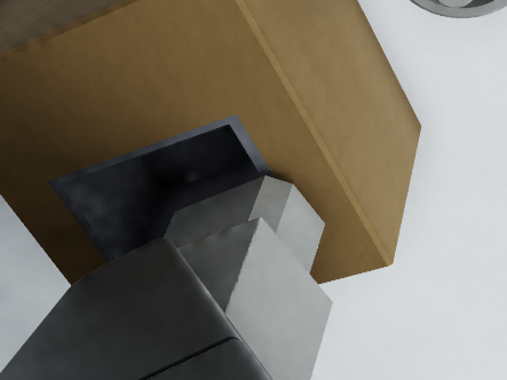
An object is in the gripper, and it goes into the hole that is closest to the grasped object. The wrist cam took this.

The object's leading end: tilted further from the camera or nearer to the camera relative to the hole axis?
nearer
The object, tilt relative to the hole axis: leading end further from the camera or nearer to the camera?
nearer
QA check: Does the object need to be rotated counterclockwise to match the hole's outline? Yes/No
No
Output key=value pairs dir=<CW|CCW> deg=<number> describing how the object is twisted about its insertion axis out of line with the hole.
dir=CCW deg=7
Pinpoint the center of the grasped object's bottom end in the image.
(241, 220)
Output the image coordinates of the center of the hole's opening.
(173, 203)
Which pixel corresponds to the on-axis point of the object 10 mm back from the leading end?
(215, 288)
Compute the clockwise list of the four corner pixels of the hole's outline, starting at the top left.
(60, 183), (229, 124), (290, 223), (125, 272)
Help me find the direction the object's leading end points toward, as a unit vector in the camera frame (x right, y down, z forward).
[0.27, -0.72, 0.64]
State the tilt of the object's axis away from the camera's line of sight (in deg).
46°
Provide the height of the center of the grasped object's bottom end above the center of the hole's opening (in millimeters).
0.9 mm
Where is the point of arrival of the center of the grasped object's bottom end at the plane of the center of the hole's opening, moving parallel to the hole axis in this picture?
(243, 215)
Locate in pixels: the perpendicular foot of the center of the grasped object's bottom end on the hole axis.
(171, 208)
